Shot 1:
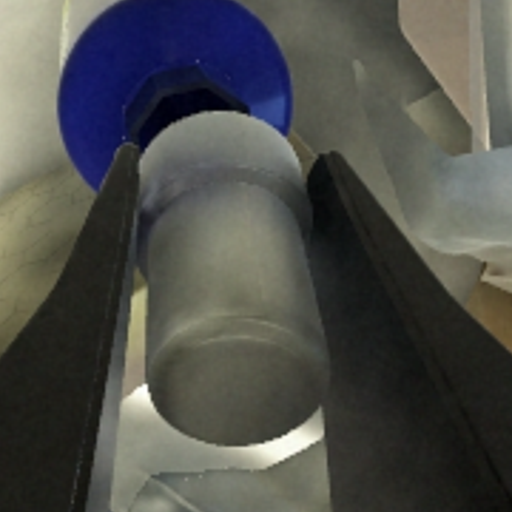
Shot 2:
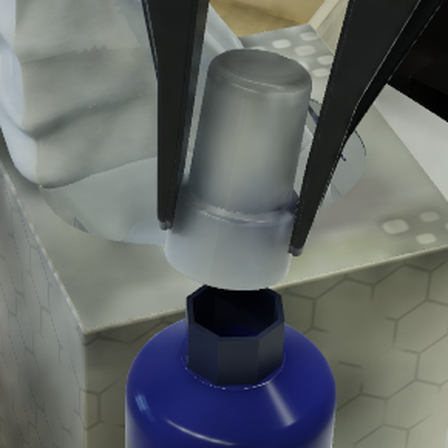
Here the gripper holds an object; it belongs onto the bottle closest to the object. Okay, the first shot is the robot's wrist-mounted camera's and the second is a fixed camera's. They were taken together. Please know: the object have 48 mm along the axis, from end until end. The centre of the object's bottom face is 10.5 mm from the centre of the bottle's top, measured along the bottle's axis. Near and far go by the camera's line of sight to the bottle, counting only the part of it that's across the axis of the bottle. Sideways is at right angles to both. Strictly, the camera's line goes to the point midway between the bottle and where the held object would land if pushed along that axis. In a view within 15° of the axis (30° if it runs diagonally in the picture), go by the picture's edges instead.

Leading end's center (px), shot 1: [217, 186]
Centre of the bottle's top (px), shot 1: [193, 143]
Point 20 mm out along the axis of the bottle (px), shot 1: [212, 179]
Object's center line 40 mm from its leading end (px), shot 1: [237, 347]
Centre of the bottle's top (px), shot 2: [234, 308]
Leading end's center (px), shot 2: [226, 259]
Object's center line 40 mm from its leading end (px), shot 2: [254, 99]
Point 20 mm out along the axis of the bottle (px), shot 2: [237, 240]
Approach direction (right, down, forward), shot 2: [-0.03, 0.76, 0.65]
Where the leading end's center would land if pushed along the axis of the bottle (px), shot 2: [225, 294]
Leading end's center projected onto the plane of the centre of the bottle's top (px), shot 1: [207, 167]

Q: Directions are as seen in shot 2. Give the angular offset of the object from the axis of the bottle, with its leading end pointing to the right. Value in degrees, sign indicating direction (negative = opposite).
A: -7

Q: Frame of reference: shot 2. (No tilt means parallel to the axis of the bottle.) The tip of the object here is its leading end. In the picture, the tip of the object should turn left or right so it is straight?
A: right

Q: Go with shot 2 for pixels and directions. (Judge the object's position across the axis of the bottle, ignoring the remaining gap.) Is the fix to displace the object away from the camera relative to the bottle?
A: No

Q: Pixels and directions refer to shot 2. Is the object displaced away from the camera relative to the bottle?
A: Yes

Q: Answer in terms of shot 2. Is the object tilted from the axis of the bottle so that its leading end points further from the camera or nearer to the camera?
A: Nearer

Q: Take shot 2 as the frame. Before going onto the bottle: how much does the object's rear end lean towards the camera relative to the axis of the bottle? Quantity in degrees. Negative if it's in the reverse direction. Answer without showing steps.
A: -11

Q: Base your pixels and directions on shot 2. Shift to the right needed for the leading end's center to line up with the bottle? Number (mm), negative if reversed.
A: 2.3

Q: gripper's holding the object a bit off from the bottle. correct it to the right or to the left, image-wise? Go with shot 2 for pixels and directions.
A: to the right
